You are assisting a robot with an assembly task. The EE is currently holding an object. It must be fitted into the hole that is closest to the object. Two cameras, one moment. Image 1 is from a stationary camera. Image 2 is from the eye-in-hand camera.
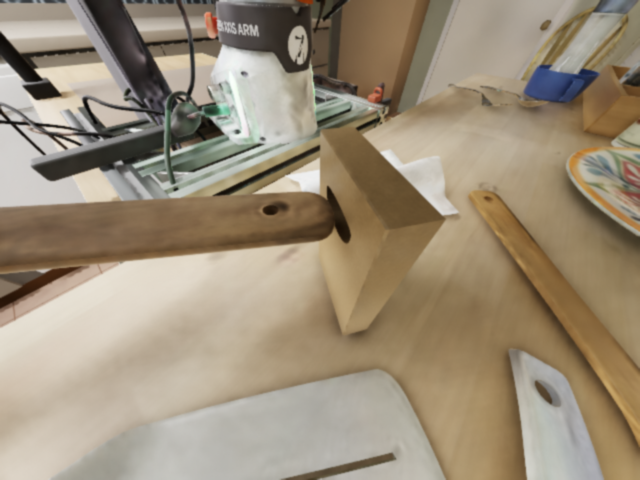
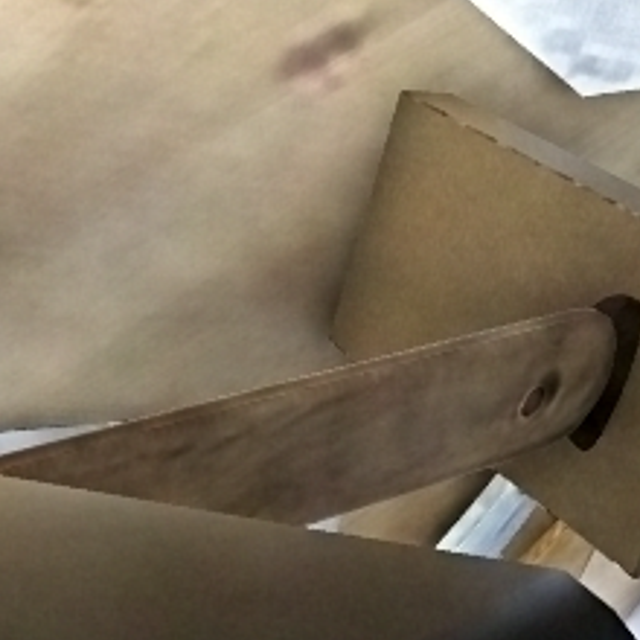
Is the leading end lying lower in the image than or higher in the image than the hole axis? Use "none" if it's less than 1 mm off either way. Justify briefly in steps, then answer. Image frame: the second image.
Leading end at [586, 366], hole at [595, 368]
Gap along the axis ≈ 2.9 mm
Pushed straight in, it lands at [596, 365]
Its miss has a component of 2.8 px up in the image
Scale that way ≈ 5.35 px/mm
Offset = 2.8 / 5.35 = 0.5 mm
=> none
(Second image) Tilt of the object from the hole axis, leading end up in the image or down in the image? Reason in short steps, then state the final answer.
Leading end at [586, 366]
50 mm back along its center line: [414, 413]
If it were straight, that would be at [389, 392]
The difference has a component of 24.5 px down in the image
At about 6.24 px/mm, that's 24.5 / 6.24 = 3.9 mm
Its rear end leans asin(3.9 / 50) = 4° that way, so its leading end points up in the image
=> Up
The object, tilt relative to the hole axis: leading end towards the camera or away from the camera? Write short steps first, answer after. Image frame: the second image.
Leading end at [586, 366]
50 mm back along its center line: [414, 413]
If it were straight, that would be at [389, 392]
The difference has a component of 19.6 px towards the camera
At about 4.27 px/mm, that's 19.6 / 4.27 = 4.6 mm
Its rear end leans asin(4.6 / 50) = 5° that way, so its leading end points away from the camera
=> Away
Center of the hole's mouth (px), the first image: [336, 215]
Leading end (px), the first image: [329, 215]
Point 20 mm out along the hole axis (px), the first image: [290, 223]
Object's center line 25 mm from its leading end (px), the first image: [269, 220]
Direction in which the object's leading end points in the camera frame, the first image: [0.96, -0.11, 0.27]
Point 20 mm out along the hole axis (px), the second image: [523, 377]
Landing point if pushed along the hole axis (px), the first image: [336, 214]
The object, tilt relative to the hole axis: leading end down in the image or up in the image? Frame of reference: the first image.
Down
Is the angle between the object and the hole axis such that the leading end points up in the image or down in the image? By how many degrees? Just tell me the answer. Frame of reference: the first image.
4 degrees down
